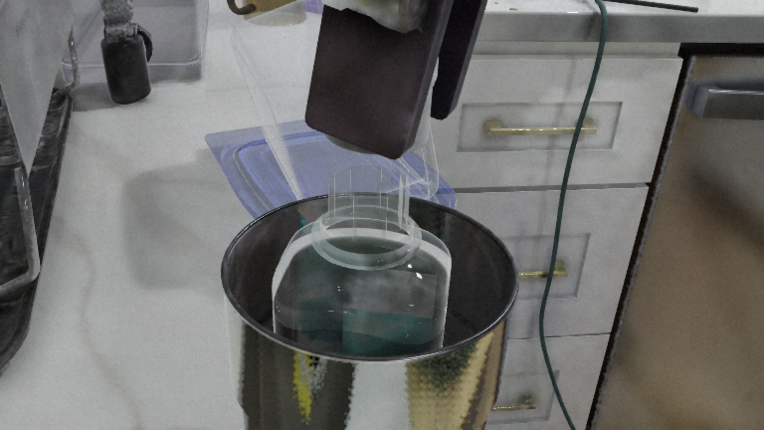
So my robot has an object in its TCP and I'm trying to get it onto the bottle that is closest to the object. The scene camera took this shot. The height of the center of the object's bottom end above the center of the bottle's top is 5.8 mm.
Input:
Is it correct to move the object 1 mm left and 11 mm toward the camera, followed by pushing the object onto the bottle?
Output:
Yes. It's already straight, so go ahead.
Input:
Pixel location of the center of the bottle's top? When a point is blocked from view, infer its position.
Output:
[368, 179]
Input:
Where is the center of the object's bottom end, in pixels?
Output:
[376, 134]
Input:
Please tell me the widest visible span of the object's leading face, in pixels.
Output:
104 px
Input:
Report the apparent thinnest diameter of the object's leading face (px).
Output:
40 px
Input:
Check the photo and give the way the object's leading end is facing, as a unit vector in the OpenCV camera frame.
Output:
[-0.07, 0.87, 0.49]
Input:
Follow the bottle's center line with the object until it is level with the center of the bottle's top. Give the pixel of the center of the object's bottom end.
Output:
[375, 157]
